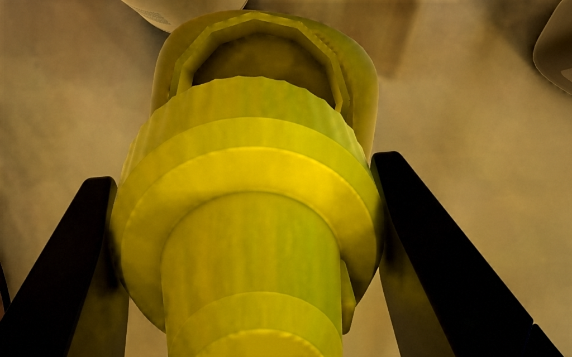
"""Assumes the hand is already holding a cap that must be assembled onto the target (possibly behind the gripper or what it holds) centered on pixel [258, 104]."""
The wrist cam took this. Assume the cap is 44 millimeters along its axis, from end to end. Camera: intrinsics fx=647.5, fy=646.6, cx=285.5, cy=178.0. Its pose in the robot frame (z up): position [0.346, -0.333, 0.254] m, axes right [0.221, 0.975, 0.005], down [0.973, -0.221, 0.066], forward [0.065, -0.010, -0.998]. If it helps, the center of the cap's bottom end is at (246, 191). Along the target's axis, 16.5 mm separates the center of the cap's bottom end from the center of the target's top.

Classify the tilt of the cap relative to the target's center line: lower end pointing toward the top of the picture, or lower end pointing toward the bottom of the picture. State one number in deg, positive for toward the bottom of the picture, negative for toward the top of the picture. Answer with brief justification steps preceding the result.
Lower end at (246, 191)
30 mm back along its center line: (253, 305)
If it were straight, that would be at (233, 212)
The difference has a component of 97.7 px toward the bottom of the picture
At about 7.86 px/mm, that's 97.7 / 7.86 = 12.4 mm
Its top leans asin(12.4 / 30) = 24° that way, so its lower end points toward the top of the picture
Answer: -24
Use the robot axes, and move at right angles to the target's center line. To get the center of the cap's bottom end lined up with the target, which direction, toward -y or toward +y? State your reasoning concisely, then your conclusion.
Move to the right ≈ 1.3 mm, along [0.22, 0.98, 0.00]
Move toward the bottom of the picture ≈ -15.4 mm, along [0.98, -0.22, 0.00]
y: 1.3 × 0.98 + -15.4 × -0.22 = 4.7 mm
Answer: +y
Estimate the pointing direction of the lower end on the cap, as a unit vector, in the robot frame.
[-0.42, 0.02, -0.91]
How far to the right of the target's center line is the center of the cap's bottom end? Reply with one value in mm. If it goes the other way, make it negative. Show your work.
Lower end at (246, 191), target at (258, 104)
Gap along the axis ≈ 16.5 mm
Pushed straight on, it lands at (251, 183)
Its miss has a component of 6.8 px to the left
Scale that way ≈ 5.16 px/mm
Offset = 6.8 / 5.16 = 1.3 mm
Answer: -1.3
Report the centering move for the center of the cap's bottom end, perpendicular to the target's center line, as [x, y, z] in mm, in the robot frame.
[-14.7, 4.7, 0.0]
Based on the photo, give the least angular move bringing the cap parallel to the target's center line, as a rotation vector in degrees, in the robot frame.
[-1, -25, 0]
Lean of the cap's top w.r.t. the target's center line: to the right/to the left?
Right
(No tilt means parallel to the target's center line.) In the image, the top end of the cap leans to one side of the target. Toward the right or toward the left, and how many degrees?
Toward the right, 4°
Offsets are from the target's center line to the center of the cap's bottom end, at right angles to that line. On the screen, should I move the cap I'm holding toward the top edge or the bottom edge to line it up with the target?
top
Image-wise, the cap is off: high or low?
Low
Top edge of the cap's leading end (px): (247, 74)
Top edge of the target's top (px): (257, 11)
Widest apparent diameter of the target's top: 183 px
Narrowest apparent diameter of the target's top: 179 px
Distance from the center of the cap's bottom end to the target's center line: 15.4 mm
